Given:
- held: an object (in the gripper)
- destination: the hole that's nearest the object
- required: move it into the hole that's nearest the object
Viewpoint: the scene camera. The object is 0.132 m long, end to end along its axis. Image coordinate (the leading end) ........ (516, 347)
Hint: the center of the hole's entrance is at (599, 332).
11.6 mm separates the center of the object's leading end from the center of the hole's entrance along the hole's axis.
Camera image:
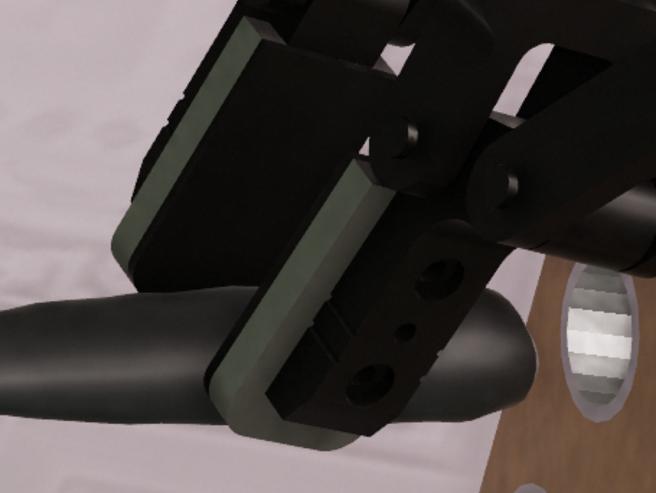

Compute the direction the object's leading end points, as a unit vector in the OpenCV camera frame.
[0.86, -0.02, 0.51]
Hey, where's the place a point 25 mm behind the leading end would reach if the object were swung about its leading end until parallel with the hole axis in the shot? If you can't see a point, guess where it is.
(335, 325)
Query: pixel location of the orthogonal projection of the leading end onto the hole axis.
(517, 322)
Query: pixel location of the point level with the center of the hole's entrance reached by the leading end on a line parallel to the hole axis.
(598, 358)
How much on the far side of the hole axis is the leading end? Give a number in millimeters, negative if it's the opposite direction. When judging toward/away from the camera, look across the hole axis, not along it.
-0.9
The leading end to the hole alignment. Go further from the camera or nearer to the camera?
further
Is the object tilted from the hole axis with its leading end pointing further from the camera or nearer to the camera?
further
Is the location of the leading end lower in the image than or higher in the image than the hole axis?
lower
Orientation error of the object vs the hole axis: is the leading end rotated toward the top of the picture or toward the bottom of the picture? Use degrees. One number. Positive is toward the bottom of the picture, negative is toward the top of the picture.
-7
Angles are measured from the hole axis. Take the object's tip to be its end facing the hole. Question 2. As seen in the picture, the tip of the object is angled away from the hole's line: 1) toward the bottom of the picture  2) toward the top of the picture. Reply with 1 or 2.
2
